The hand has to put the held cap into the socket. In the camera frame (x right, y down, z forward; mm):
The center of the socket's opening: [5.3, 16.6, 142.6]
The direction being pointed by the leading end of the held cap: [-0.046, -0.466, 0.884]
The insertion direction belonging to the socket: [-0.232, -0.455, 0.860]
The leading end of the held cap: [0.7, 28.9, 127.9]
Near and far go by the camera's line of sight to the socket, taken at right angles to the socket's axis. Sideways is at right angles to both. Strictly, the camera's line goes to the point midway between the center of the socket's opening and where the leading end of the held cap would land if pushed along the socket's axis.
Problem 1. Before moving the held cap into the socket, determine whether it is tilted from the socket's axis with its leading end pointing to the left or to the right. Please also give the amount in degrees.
Right, 10°

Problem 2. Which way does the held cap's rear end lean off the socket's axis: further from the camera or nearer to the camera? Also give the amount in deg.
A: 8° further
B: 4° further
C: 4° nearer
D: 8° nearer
C

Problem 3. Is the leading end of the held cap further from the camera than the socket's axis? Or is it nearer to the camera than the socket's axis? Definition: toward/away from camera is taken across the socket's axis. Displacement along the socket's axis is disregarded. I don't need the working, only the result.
Further

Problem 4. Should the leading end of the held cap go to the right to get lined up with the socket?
Yes
